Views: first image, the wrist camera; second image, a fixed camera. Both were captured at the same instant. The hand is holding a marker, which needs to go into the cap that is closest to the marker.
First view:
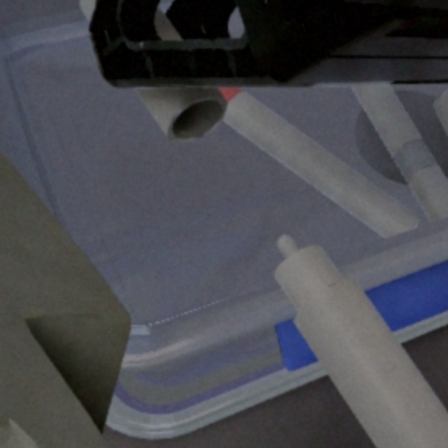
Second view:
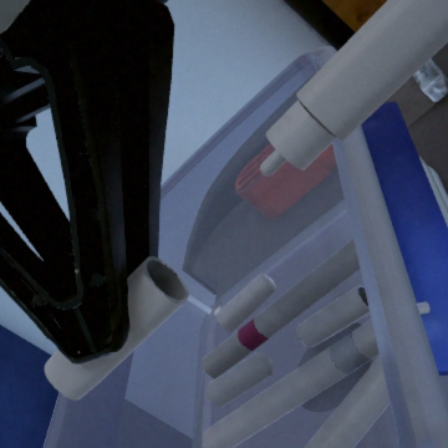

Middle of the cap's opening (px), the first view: (197, 119)
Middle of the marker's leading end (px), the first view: (280, 236)
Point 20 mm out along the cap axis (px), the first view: (250, 194)
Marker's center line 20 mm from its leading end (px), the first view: (337, 320)
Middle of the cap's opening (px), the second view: (166, 279)
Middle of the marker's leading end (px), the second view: (262, 173)
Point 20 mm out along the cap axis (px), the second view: (229, 218)
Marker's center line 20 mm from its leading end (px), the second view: (337, 99)
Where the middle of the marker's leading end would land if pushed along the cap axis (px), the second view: (158, 275)
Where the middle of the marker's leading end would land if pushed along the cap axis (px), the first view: (194, 114)
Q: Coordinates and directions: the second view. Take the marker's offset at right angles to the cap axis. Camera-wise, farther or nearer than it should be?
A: Nearer
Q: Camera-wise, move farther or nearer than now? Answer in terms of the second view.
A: Farther
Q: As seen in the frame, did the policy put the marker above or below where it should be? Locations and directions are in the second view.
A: Above
